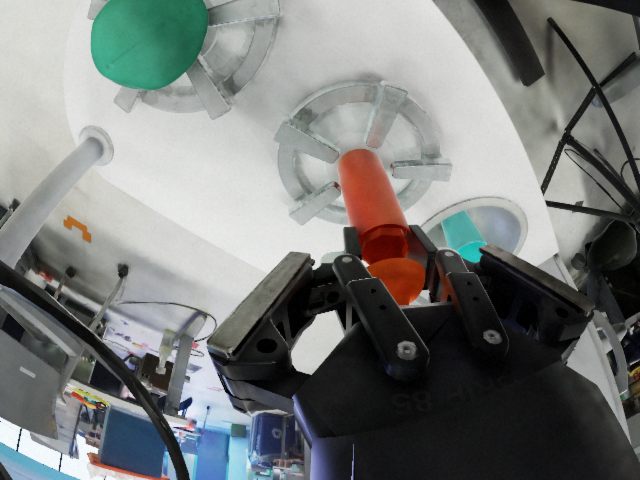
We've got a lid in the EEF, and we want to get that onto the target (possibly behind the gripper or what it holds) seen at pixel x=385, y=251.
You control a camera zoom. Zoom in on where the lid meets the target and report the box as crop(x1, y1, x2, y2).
crop(310, 170, 450, 310)
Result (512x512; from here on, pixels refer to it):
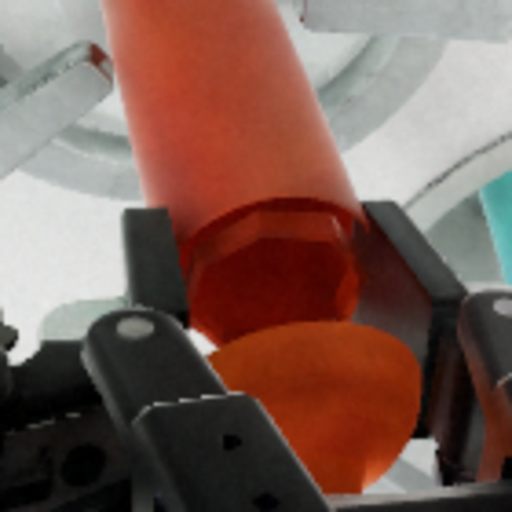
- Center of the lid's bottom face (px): [294, 399]
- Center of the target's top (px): [275, 296]
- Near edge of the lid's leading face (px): [279, 320]
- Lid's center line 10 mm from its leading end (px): [304, 461]
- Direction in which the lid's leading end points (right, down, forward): [0.01, -0.73, 0.68]
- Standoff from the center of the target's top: 22.3 mm
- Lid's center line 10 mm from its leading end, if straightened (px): [306, 460]
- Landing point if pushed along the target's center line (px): [271, 279]
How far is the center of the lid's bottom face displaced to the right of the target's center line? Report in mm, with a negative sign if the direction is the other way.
-0.1
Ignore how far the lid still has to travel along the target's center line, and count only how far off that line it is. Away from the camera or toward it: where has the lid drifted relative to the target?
Toward it
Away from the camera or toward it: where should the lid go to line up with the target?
Away from it
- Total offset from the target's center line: 3.9 mm
